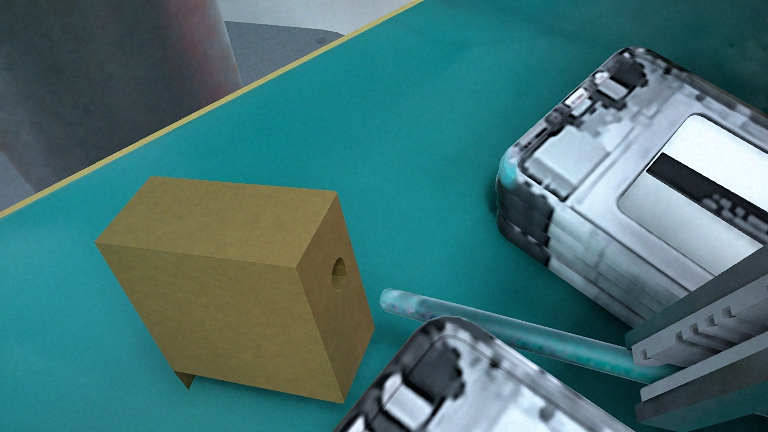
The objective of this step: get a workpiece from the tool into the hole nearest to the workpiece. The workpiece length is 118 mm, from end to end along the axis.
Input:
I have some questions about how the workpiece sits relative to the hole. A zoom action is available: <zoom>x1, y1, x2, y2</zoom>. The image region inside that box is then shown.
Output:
<zoom>250, 140, 520, 410</zoom>
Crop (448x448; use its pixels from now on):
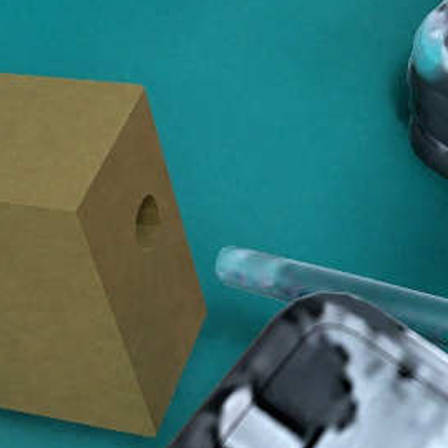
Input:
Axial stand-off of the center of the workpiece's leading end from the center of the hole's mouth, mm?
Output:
8.3 mm
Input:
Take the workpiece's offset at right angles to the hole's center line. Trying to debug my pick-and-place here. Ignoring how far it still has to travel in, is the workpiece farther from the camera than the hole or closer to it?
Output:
Farther
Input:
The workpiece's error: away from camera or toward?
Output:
Away from the camera.
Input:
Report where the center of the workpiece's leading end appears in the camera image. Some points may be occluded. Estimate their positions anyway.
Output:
[220, 263]
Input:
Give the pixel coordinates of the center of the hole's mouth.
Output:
[148, 223]
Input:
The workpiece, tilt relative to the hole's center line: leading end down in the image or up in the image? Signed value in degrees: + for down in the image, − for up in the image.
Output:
-7
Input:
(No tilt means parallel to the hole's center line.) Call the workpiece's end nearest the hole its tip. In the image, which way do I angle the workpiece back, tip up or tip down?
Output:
Tip down
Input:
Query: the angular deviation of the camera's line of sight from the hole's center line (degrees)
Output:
67°
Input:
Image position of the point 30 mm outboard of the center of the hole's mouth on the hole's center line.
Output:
[357, 249]
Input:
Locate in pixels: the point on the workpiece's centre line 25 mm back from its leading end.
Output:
[389, 308]
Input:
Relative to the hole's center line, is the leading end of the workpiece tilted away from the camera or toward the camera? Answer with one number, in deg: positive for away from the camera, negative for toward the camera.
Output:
-3
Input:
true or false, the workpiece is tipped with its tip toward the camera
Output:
true
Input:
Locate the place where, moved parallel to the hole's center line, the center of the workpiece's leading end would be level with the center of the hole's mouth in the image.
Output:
[167, 256]
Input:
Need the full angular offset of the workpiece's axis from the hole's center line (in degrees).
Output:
7°
